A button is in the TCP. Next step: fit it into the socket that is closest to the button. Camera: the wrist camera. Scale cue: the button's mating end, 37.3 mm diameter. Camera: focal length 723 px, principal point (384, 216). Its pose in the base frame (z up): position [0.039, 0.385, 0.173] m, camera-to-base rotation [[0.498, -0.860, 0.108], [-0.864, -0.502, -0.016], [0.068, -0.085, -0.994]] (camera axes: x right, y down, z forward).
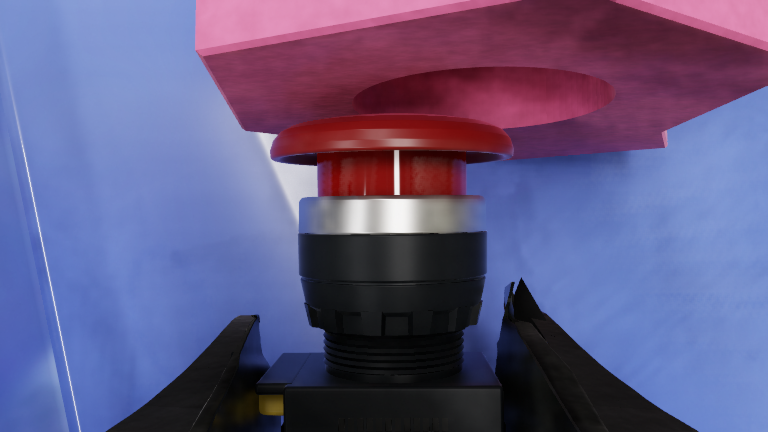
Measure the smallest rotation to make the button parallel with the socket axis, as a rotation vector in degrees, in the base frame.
[-3, 4, -1]
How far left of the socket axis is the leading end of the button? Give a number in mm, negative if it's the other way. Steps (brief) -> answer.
Leading end at (391, 119), socket at (480, 103)
Gap along the axis ≈ 2.3 mm
Pushed straight in, it lands at (391, 104)
Its miss has a component of 89.6 px left
Scale that way ≈ 6.45 px/mm
Offset = 89.6 / 6.45 = 13.9 mm
So: 13.9
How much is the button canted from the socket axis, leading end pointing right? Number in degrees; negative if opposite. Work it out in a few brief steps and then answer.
Leading end at (391, 119)
30 mm back along its center line: (393, 312)
If it were straight, that would be at (392, 314)
The difference has a component of 0.5 px left
At about 6.5 px/mm, that's 0.5 / 6.5 = 0.1 mm
Its rear end leans asin(0.1 / 30) = 0° that way
So: 0
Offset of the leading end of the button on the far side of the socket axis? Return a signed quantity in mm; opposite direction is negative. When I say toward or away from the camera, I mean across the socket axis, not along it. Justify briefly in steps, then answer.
Leading end at (391, 119), socket at (480, 103)
Gap along the axis ≈ 2.3 mm
Pushed straight in, it lands at (391, 104)
Its miss has a component of 1.6 px towards the camera
Scale that way ≈ 1.53 px/mm
Offset = 1.6 / 1.53 = 1.0 mm
So: -1.0
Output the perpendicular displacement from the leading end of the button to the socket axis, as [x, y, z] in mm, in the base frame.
[7.0, -12.0, 0.9]
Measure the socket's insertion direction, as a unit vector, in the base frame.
[0.86, 0.51, 0.00]
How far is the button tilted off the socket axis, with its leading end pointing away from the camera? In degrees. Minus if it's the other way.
-5
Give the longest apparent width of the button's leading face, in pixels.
203
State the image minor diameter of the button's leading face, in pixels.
26
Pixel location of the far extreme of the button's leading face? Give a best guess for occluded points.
(396, 130)
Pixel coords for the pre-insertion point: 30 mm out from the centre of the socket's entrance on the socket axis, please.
(484, 298)
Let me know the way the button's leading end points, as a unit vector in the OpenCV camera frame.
[-0.01, -1.00, -0.01]
